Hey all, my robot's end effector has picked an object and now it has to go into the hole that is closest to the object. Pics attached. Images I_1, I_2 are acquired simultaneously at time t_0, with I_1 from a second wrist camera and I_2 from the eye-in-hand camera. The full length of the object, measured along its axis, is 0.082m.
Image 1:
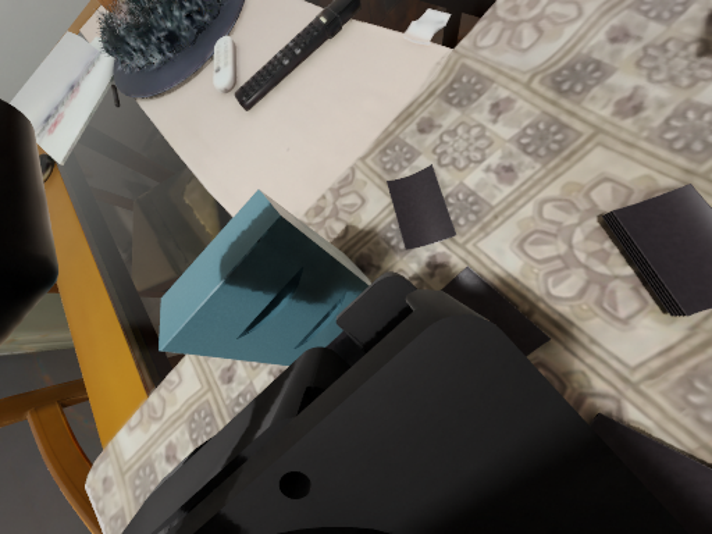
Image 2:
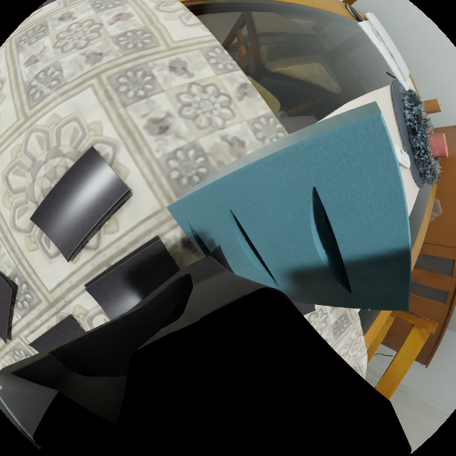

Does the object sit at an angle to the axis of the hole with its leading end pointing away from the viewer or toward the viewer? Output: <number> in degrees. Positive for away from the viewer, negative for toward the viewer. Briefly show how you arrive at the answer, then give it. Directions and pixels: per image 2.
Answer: If it were straight, the object would be seen about 66° from end-on
It's seen about 72° from end-on
Its tail end leans 72 - 66 = 6° away from the viewer, so its leading end points toward the viewer
Answer: -6
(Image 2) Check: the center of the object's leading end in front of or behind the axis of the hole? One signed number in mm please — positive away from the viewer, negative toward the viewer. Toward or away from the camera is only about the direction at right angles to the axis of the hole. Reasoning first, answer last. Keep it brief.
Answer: Image 2: leading end at (243, 281), hole at (251, 253)
Image 1: leading end at (341, 329), hole at (323, 323)
Let g be the gap along the axis, d the offset away from image 2's camera, and s the offset to the right in image 2
s ≈ 5.7 mm
In image 2 it looks 14.1 mm out along the axis: 0.85 g + 0.53 d - 0.02 s = 14.1
In image 1 it looks 8.0 mm across the axis (right is positive): 0.84 d + 0.54 s = 8.0
Solving: g = 13.1 mm, d = 5.9 mm
Answer: 5.9
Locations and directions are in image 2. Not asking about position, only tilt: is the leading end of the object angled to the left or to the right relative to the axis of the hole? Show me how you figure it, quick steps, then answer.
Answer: Leading end at (243, 281)
10 mm back along its center line: (230, 296)
If it were straight, that would be at (232, 296)
The difference has a component of 1.5 px to the left
At about 2.03 px/mm, that's 1.5 / 2.03 = 0.7 mm
Its tail end leans asin(0.7 / 10) = 4° that way, so its leading end points to the right
Answer: right
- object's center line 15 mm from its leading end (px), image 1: (355, 347)
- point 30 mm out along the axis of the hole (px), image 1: (345, 358)
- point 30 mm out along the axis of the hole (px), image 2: (216, 297)
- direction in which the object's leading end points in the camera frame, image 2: [0.66, -0.61, 0.44]
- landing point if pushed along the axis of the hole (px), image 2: (256, 264)
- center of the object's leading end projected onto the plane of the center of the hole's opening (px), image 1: (332, 315)
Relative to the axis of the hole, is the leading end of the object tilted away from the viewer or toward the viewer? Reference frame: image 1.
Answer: toward
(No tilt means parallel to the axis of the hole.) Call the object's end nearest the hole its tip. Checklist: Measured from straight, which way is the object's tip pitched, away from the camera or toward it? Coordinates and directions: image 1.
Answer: The tip is pitched 7° toward the camera.
